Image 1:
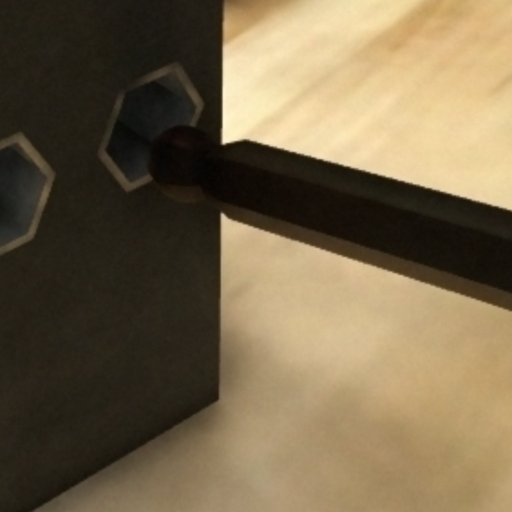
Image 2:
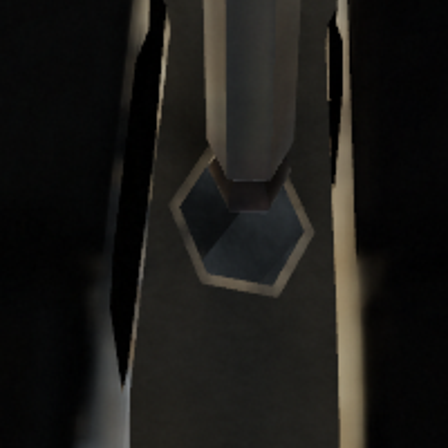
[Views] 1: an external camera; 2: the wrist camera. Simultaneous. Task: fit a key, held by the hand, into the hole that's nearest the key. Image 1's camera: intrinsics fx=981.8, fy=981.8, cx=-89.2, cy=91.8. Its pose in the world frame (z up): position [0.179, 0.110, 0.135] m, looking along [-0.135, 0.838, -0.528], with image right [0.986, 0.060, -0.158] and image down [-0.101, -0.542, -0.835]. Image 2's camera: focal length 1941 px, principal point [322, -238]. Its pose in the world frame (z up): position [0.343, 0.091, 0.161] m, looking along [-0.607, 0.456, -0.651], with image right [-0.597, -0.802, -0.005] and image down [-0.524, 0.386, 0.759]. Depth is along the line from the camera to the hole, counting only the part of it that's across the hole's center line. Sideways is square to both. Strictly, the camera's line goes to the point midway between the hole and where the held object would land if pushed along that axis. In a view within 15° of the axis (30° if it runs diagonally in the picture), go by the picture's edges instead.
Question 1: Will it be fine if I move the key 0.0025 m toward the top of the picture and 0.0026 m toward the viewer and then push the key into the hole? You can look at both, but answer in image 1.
Not yet. Tilt the key's rear end 17 degrees toward the bottom of the picture and 11 degrees toward the viewer, pivoting on its leading end. Then make that move, and guide it straight in.
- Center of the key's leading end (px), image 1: [157, 155]
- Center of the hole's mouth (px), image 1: [151, 128]
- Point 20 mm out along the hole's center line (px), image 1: [268, 207]
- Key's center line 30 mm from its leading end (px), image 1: [401, 230]
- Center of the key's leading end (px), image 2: [249, 185]
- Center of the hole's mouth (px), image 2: [242, 219]
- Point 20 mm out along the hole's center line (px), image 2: [311, 134]
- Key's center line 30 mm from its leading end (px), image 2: [254, 50]
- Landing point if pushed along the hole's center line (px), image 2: [245, 190]
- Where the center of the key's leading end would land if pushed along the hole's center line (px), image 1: [151, 151]
